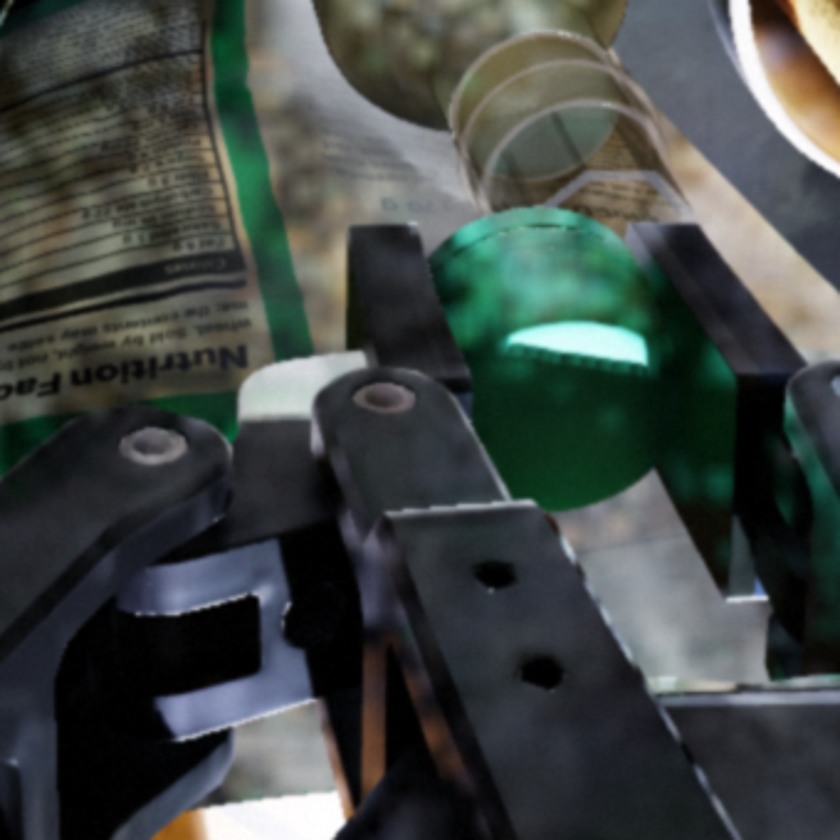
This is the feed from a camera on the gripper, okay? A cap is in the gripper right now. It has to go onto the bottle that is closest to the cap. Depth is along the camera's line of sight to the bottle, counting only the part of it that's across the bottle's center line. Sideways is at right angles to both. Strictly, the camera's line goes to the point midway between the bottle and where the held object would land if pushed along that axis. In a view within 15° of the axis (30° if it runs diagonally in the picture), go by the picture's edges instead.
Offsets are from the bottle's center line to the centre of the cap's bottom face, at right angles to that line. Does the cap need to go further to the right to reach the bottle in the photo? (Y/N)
Y
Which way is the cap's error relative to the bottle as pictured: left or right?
Left
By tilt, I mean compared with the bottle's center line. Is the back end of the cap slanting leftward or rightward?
It slants leftward.
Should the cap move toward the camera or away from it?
away
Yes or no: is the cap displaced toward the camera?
Yes
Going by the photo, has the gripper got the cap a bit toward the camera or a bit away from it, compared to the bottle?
A bit toward the camera, 6.5 mm.
